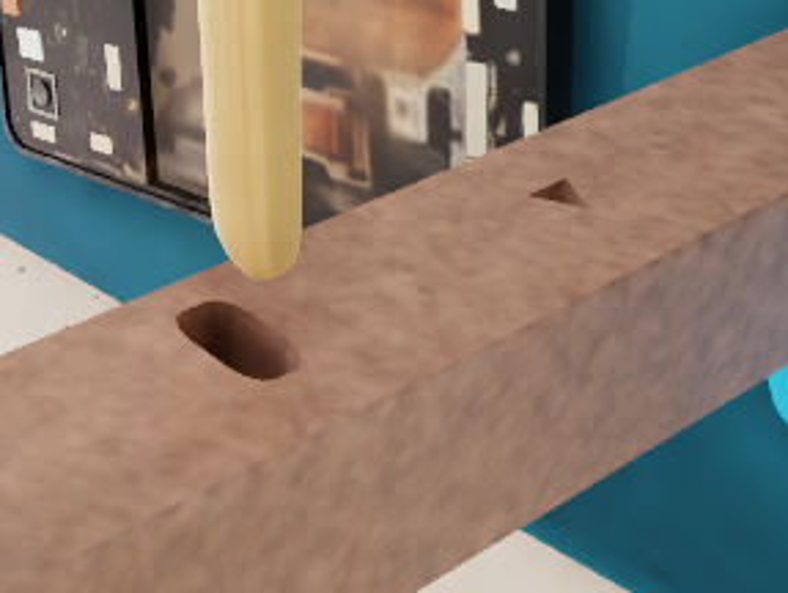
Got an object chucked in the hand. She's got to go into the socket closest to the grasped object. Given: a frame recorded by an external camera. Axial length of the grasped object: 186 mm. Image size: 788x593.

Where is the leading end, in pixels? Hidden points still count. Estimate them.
[256, 271]

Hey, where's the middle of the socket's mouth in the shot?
[239, 339]

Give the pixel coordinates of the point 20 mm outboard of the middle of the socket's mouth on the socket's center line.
[256, 155]

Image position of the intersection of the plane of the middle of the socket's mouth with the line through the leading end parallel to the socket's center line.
[251, 321]

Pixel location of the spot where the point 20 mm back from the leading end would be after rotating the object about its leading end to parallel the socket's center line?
[275, 83]

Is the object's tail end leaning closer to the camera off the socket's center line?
yes

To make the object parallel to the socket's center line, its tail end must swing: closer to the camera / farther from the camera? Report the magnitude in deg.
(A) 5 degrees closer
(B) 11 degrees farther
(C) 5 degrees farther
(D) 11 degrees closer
C

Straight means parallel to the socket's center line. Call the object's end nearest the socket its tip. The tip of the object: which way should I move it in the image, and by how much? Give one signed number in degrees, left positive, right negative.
6°

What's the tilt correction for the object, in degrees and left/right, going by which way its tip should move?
6° left

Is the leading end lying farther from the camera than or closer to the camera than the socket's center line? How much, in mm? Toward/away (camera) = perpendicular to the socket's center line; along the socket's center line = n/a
farther, 3.2 mm

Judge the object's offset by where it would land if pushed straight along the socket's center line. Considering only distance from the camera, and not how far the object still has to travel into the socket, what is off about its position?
It is too far from the camera

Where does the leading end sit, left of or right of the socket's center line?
right

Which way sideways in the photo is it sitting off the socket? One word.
right
